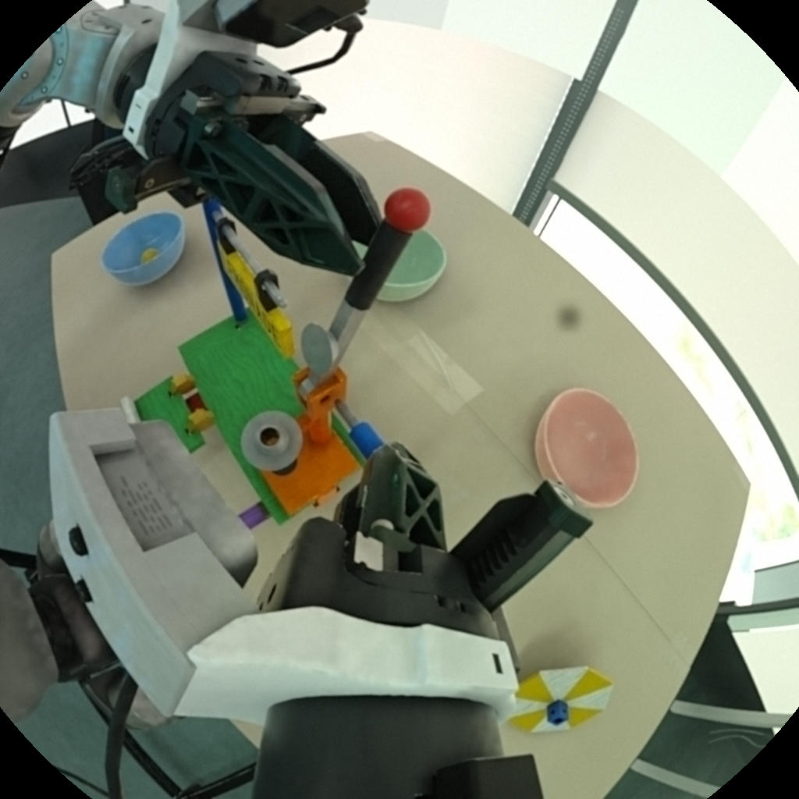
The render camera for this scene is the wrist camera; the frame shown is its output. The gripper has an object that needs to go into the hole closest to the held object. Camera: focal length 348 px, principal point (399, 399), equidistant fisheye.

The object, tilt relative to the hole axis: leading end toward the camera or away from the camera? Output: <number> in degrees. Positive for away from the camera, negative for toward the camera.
21
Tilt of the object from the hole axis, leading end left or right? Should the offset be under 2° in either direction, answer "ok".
ok
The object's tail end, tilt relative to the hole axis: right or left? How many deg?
Left, 1°
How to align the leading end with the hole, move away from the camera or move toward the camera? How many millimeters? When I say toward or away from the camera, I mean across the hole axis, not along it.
Toward, 5.7 mm
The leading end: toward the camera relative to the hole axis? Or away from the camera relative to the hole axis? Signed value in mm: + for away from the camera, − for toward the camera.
5.7
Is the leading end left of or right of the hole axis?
Right
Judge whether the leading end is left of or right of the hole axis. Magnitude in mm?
Right, 4.5 mm
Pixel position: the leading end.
(337, 401)
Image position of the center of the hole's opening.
(325, 399)
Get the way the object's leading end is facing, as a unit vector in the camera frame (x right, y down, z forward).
[-0.56, -0.60, 0.56]
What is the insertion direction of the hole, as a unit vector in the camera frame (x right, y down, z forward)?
[-0.63, -0.74, 0.24]
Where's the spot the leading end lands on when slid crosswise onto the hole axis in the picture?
(327, 403)
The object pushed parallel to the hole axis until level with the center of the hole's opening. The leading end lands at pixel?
(334, 397)
